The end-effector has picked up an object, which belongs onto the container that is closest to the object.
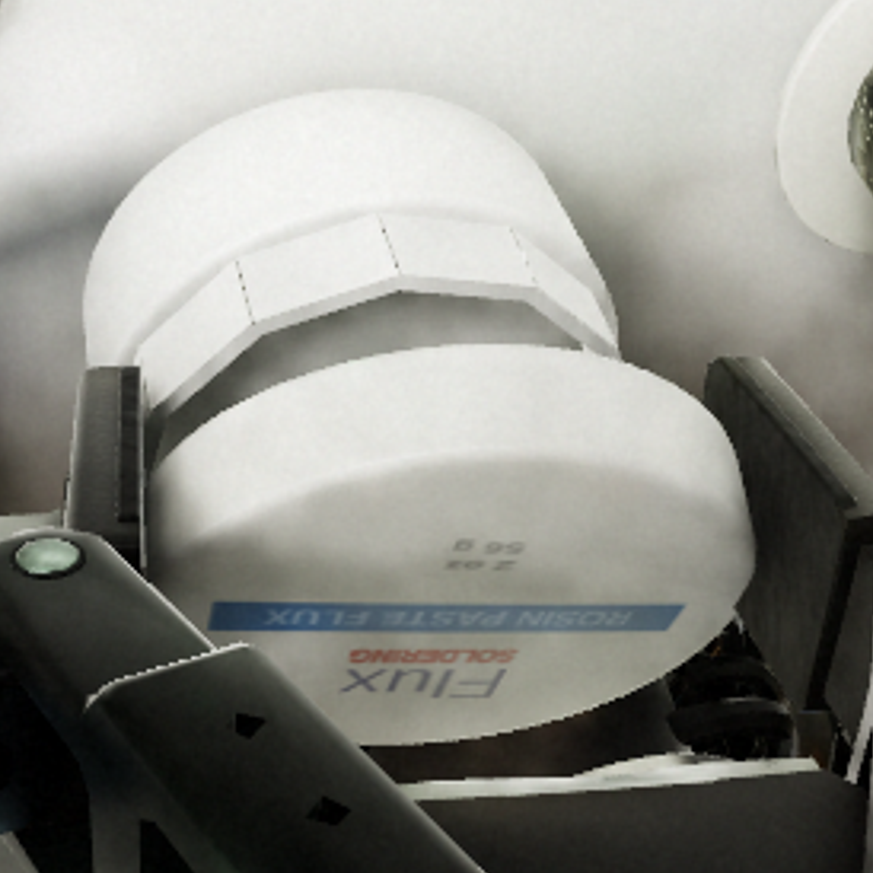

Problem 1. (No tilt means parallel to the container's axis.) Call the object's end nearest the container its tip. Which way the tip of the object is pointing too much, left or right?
It points too much to the right.

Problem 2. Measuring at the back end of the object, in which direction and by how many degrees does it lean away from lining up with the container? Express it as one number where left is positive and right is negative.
+9°

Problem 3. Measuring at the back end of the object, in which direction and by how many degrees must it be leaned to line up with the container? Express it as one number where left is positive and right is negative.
-9°

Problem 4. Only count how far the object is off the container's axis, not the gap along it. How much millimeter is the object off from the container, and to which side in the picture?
3.6 mm to the right

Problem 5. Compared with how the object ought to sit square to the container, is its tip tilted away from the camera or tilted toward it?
Toward it

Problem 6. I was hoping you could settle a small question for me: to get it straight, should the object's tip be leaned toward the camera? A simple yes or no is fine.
No

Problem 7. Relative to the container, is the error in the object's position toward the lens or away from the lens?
Toward the lens

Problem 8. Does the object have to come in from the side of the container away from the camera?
No
